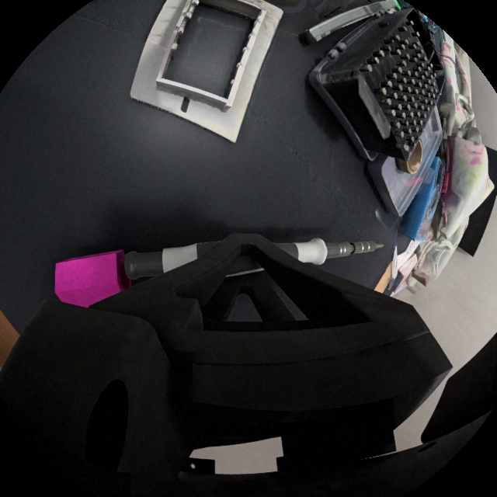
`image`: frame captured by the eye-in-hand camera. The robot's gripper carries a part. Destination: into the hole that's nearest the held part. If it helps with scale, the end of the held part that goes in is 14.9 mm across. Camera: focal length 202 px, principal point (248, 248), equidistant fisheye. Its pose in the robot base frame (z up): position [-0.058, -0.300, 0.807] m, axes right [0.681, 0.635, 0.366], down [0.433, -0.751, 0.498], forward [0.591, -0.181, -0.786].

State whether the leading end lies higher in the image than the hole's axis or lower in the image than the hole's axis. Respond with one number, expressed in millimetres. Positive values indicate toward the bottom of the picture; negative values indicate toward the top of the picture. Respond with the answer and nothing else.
-4.7
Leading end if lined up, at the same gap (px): (133, 274)
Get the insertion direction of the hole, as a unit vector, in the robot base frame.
[-0.77, -0.63, 0.00]
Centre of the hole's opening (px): (124, 275)
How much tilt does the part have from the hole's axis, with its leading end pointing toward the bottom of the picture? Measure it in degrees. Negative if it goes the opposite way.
-4.7
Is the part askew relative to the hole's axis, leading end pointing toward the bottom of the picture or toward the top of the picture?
Up
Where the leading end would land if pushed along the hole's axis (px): (119, 267)
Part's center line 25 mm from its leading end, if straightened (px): (178, 258)
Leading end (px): (128, 265)
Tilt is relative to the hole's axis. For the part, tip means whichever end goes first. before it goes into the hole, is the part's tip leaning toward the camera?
no
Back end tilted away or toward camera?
toward
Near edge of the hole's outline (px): (120, 276)
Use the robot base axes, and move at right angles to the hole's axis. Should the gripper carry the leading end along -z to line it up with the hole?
Yes
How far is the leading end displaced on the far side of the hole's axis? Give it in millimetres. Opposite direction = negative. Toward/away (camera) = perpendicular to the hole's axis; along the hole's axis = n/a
-7.5
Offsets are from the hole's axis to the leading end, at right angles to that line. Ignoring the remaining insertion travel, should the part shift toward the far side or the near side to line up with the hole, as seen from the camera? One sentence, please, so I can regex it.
It should shift toward the far side.
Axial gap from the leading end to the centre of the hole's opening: 4.9 mm
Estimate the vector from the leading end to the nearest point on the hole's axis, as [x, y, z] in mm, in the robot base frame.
[5.1, -6.2, -3.6]
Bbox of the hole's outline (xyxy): [119, 259, 129, 292]
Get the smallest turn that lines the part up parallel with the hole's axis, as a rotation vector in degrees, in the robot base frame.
[-4, 5, 1]
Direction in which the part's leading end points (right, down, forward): [-0.96, 0.07, -0.26]
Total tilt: 6.6 deg
